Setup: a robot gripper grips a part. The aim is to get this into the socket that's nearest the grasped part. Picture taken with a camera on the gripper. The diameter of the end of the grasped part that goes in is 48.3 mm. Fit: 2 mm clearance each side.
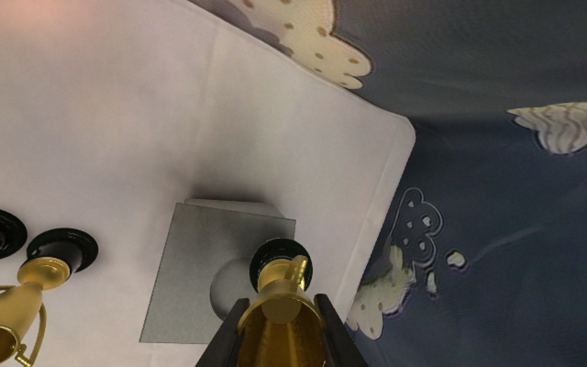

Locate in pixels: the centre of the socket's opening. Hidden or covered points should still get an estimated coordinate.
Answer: (243, 289)

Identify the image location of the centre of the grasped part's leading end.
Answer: (281, 269)

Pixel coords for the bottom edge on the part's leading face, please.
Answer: (280, 303)

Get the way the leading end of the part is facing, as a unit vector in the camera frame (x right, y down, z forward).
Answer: [-0.06, 0.14, 0.99]

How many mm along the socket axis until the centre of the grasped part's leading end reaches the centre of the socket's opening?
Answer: Unclear when looking along the axis: roughly 17 to 38 mm. A side view would settle it.

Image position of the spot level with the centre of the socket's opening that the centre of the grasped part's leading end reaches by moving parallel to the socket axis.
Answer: (276, 266)

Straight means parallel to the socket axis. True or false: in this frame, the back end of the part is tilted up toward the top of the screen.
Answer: False

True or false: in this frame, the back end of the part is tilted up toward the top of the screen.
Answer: False

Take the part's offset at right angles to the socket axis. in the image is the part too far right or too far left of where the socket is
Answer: too far right

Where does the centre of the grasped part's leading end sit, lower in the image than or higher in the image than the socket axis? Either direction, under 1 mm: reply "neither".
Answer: Higher

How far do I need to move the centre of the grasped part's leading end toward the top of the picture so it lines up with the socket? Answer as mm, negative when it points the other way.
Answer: -17.1

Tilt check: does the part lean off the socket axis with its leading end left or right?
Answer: Right

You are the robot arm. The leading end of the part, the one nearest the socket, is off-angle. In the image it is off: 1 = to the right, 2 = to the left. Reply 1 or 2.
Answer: 1
